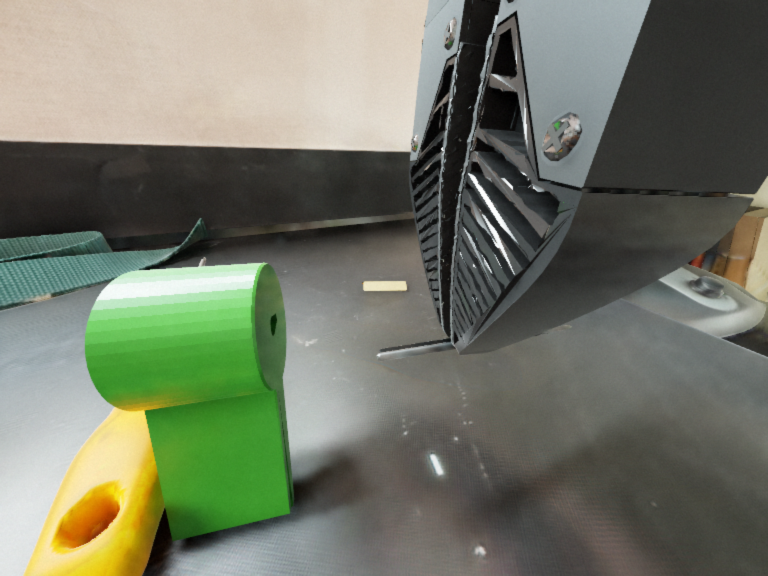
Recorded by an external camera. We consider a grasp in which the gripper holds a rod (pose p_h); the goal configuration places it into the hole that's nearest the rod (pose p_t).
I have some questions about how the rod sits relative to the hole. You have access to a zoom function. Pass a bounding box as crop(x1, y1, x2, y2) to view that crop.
crop(180, 260, 490, 570)
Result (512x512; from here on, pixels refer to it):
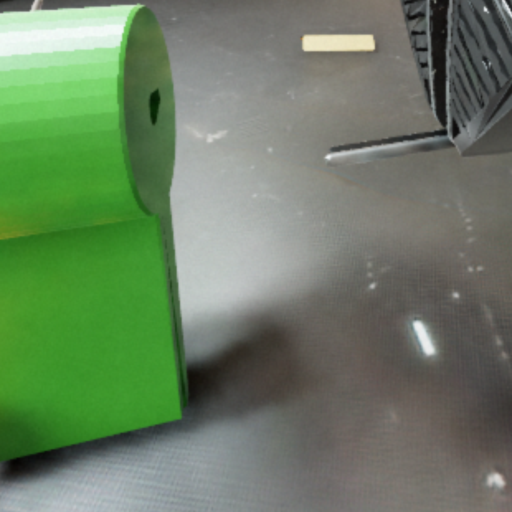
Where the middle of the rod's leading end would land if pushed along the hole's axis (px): (154, 180)
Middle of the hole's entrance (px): (155, 106)
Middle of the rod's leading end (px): (324, 157)
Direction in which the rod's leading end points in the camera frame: [-0.98, 0.11, -0.17]
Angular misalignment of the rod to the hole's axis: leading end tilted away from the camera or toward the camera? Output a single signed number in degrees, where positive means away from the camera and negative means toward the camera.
1.6
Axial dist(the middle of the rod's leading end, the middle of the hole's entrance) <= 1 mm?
No
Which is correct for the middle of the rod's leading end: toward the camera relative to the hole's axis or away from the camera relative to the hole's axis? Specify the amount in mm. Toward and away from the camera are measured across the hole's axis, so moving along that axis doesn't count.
Toward, 3 mm
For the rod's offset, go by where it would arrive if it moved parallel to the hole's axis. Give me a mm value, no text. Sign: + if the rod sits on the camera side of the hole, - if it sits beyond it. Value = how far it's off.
3
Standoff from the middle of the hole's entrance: 28 mm
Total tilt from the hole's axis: 2.0 degrees
